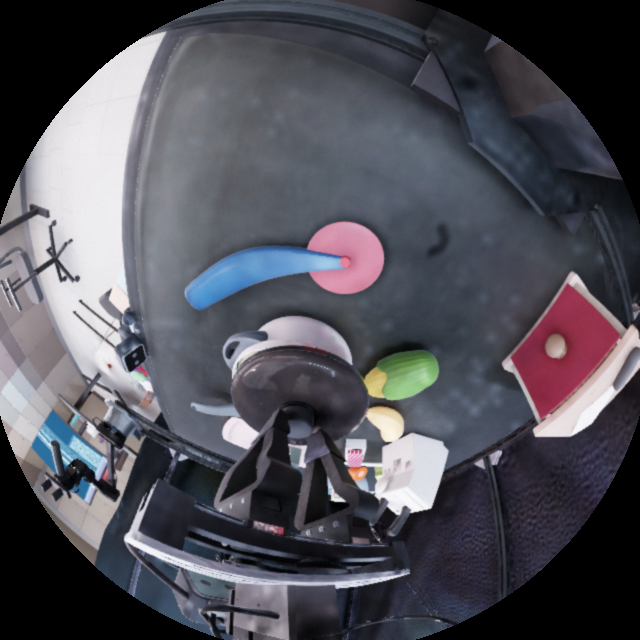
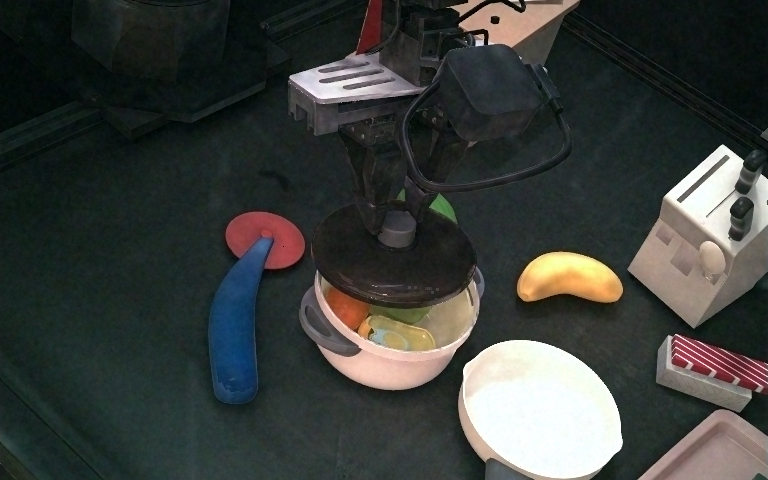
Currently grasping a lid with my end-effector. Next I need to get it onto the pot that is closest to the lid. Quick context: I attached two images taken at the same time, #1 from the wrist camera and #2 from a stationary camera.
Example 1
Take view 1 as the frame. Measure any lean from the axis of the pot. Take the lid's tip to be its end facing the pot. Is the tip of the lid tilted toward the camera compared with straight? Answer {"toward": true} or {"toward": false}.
{"toward": false}

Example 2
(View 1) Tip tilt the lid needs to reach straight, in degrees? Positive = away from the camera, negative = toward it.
-10.5°

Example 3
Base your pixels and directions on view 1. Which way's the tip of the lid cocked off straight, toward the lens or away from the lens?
Away

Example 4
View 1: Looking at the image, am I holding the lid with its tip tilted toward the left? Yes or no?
Yes

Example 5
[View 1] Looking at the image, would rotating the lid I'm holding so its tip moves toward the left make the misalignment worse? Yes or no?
Yes

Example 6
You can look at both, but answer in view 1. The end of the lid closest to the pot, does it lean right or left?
It leans left.

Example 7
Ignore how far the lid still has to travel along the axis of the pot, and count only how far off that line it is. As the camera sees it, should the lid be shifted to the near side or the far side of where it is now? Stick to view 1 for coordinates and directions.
the far side

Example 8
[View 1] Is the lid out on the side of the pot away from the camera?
No

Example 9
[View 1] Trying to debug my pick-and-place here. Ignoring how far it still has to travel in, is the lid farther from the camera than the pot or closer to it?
Closer

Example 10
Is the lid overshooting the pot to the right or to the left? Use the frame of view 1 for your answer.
right
